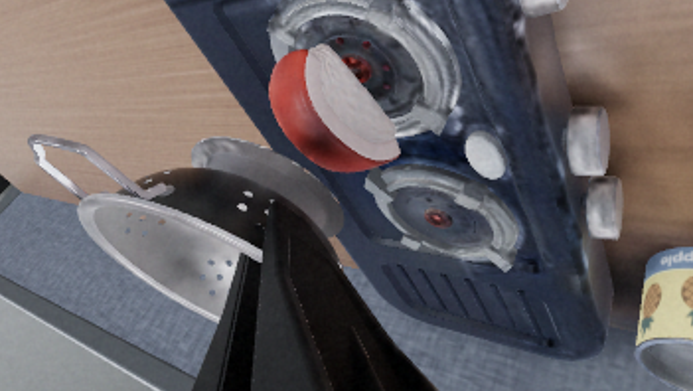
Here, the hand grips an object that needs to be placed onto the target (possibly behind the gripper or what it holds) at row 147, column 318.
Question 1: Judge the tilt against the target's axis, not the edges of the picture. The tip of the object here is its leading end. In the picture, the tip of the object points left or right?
left

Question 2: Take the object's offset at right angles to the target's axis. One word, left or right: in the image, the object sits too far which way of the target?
left

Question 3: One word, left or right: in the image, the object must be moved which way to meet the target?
right

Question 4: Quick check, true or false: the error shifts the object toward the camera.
False

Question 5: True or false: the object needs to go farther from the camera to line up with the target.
False
